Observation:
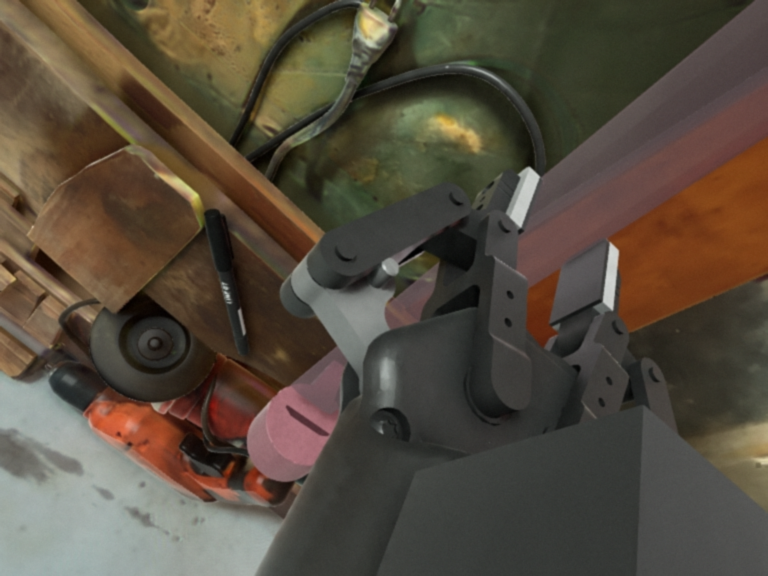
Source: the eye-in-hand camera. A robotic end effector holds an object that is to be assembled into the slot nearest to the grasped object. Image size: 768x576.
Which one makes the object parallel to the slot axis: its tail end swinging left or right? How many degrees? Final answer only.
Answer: 3° left
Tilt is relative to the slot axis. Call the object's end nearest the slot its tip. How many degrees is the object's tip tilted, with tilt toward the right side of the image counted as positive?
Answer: -3°
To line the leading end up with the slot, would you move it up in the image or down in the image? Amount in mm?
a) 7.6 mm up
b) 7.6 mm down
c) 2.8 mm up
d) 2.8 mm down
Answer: b
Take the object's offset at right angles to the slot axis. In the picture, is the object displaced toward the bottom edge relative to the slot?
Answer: No
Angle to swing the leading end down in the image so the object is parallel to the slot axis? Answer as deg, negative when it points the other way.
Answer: +2
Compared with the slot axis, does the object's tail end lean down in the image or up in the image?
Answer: Down
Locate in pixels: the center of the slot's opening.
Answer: [306, 422]
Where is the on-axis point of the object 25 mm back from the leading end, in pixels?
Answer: [326, 388]
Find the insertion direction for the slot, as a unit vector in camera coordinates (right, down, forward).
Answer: [-0.49, 0.52, 0.70]
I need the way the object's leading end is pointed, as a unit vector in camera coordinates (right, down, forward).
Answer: [-0.54, 0.47, 0.70]
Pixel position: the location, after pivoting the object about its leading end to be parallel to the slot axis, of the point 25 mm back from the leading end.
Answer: [324, 386]
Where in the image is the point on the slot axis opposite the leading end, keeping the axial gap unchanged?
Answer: [318, 412]
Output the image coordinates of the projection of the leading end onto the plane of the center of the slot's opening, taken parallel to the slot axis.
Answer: [299, 410]
